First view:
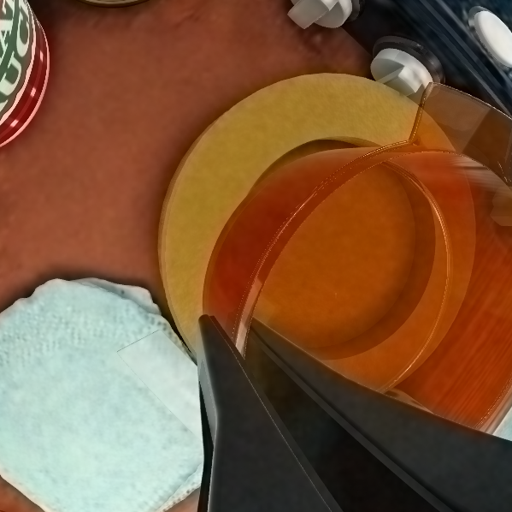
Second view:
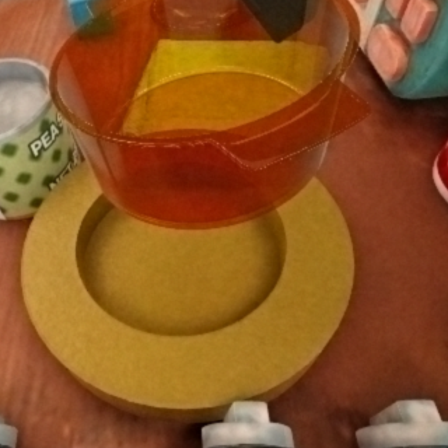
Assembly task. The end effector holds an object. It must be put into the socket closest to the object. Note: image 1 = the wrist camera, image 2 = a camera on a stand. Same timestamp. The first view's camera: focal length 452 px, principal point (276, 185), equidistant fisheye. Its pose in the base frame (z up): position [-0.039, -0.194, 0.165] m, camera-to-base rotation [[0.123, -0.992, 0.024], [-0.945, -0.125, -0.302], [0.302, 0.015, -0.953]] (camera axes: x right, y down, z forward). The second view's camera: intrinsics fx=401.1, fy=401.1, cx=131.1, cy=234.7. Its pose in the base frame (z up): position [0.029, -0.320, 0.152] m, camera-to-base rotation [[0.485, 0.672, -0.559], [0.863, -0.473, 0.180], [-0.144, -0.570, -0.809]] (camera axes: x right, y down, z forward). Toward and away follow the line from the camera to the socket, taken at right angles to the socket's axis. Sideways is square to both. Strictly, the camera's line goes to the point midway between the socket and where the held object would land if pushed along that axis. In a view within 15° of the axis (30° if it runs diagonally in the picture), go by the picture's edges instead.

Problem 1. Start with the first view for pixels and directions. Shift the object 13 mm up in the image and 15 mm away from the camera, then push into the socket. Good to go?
Not yet. Swing the object's rear end 2 deg up in the image and 5 deg toward the camera, pivoting on its leading end. Then make that move, and guide it straight in.
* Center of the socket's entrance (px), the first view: (344, 251)
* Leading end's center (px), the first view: (343, 292)
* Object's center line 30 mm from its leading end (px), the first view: (404, 328)
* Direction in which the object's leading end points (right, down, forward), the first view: [-0.35, -0.08, 0.93]
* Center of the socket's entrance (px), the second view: (176, 236)
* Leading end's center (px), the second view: (202, 138)
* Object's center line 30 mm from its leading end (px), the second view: (193, 63)
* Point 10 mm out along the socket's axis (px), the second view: (175, 222)
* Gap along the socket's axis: 39 mm
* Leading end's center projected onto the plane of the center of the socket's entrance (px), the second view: (202, 205)
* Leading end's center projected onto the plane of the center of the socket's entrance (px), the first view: (297, 268)
